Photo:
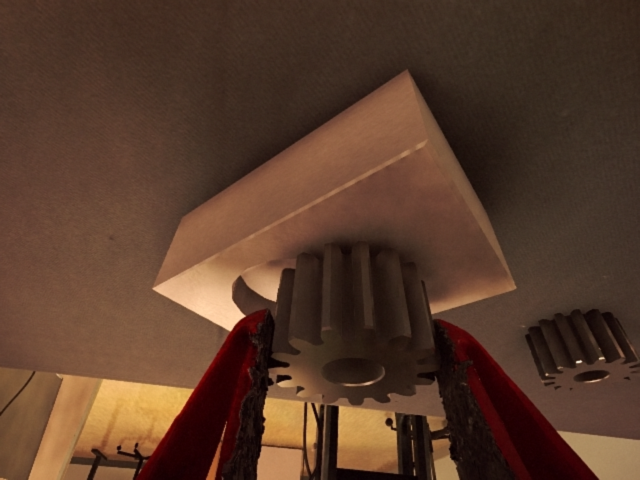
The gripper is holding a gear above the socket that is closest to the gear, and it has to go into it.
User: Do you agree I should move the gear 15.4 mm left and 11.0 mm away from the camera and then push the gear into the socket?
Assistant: No. Swing the gear's tail end 3.2° away from the camera, pivoting on its leading end. Then make that move, and push it straight in.
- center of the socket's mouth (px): [299, 301]
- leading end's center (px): [350, 290]
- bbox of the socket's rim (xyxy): [231, 258, 368, 333]
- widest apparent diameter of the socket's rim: 137 px
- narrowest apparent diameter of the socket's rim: 74 px
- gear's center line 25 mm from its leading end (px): [352, 372]
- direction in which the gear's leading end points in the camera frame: [0.04, -0.71, 0.71]
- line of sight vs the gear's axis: 53.0°
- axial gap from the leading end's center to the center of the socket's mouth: 2.5 mm
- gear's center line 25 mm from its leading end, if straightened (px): [352, 374]
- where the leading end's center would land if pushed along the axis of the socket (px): [350, 283]
